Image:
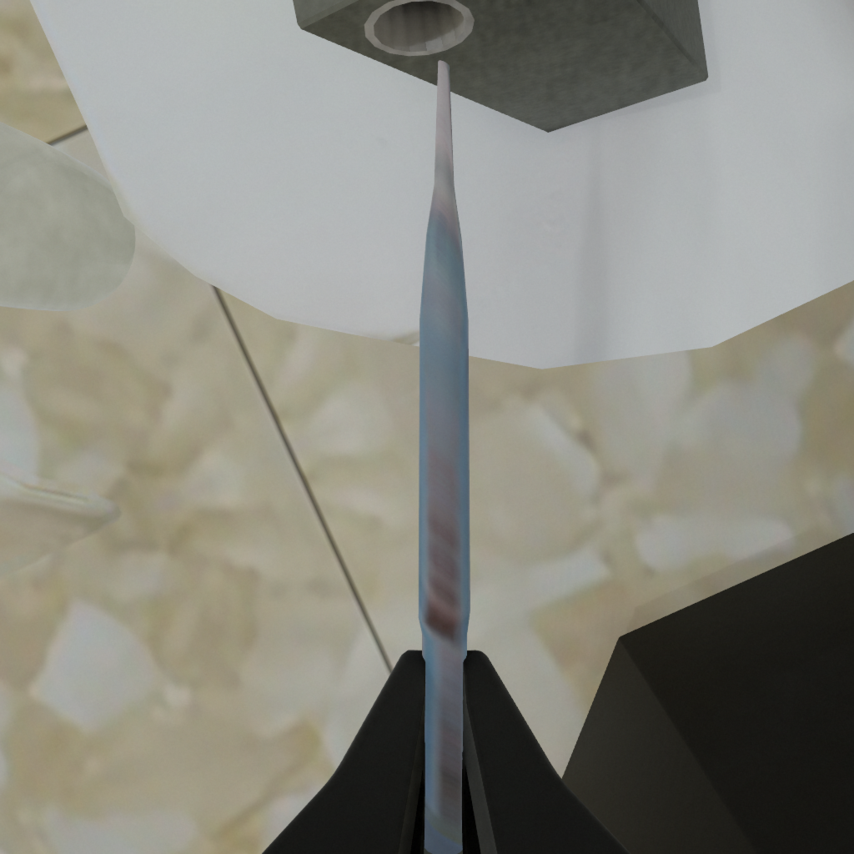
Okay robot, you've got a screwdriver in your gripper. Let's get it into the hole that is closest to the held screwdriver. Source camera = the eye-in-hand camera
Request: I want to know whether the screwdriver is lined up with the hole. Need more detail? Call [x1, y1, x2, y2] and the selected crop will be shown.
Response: [280, 0, 750, 470]
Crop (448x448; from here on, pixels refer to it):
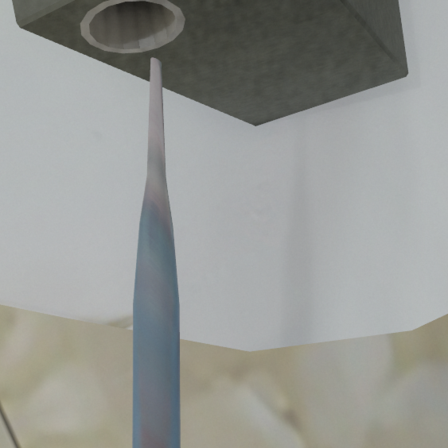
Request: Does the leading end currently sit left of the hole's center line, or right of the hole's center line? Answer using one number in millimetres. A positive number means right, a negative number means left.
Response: 2
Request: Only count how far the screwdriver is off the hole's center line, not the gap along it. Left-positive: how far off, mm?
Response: -2 mm
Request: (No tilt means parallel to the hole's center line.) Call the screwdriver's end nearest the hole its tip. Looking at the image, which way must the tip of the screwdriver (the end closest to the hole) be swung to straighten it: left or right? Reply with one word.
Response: left
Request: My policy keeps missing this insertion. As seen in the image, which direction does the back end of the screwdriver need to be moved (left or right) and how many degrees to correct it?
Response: Right, 10 degrees
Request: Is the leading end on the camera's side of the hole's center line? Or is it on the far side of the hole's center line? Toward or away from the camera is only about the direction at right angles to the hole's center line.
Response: far side
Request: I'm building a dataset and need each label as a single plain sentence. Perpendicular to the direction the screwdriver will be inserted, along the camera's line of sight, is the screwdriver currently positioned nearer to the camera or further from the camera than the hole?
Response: It is positioned further from the camera.
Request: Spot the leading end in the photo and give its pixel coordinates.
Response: x=156, y=61
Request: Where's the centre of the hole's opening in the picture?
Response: x=133, y=26
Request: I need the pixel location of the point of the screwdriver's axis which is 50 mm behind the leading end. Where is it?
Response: x=155, y=433
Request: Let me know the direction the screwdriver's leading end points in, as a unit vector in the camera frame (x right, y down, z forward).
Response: [0.00, -0.99, -0.11]
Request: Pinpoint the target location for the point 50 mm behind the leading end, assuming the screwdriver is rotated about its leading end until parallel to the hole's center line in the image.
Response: x=220, y=428
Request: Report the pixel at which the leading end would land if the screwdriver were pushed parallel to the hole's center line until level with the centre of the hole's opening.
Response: x=150, y=28
